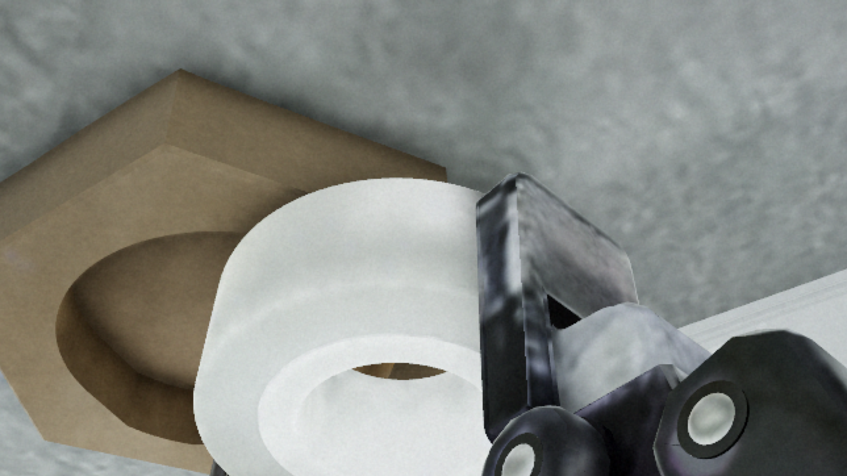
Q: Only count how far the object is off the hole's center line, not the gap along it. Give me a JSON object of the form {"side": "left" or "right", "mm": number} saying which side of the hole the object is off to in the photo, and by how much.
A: {"side": "right", "mm": 26}
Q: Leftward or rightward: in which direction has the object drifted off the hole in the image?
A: Rightward
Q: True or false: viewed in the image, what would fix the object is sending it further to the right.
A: False
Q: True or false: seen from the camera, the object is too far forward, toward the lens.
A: True
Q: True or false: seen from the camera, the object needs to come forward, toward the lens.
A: False
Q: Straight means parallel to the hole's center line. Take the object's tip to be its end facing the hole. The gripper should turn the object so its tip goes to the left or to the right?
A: So the tip goes to the left.
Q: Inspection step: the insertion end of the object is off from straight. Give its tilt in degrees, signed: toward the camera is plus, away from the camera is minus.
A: -3°
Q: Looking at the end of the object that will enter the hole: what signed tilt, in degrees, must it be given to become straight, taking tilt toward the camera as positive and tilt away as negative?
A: 3°
